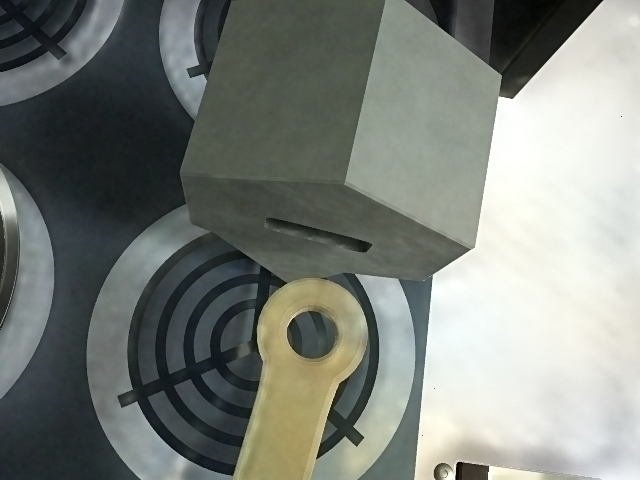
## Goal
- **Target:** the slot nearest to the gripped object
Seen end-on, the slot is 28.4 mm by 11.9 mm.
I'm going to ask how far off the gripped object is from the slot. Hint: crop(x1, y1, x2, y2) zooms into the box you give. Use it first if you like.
crop(140, 60, 510, 430)
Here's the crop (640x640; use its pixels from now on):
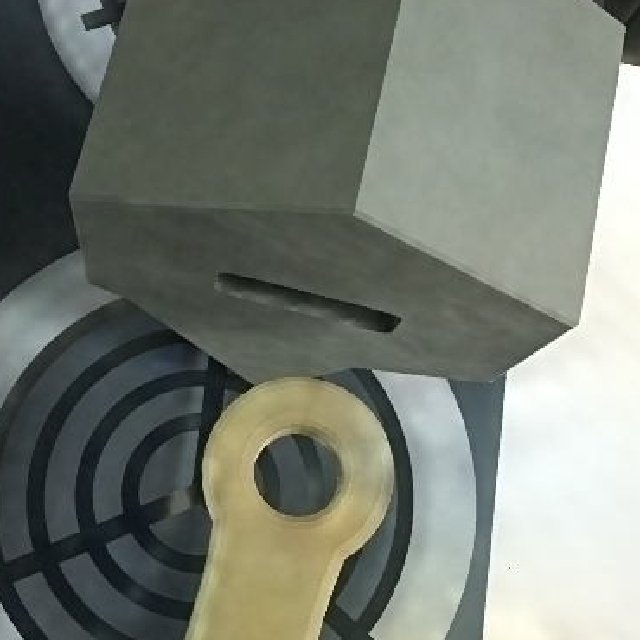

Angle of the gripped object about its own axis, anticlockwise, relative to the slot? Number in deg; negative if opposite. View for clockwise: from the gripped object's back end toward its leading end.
3.8

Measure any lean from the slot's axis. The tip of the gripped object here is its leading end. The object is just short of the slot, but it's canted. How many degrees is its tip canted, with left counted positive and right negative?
-3.8°

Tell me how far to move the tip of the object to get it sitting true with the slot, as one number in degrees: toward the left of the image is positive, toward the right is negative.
3.8°

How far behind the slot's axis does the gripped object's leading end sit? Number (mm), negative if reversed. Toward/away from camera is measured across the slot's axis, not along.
0

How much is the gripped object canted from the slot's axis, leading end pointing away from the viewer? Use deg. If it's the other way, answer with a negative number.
-1.0

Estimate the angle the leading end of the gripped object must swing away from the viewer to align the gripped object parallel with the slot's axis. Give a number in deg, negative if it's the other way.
1.0

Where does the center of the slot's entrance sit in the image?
[307, 303]

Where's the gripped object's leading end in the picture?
[323, 384]

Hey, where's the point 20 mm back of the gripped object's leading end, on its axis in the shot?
[285, 515]

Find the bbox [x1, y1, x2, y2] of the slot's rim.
[214, 269, 405, 335]

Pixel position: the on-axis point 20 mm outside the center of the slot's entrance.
[277, 431]

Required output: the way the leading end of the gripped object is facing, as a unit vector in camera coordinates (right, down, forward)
[0.28, -0.93, 0.26]

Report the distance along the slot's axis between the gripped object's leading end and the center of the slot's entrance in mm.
12 mm

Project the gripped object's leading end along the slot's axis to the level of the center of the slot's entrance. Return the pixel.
[340, 311]

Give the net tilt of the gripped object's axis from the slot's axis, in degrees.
3.9
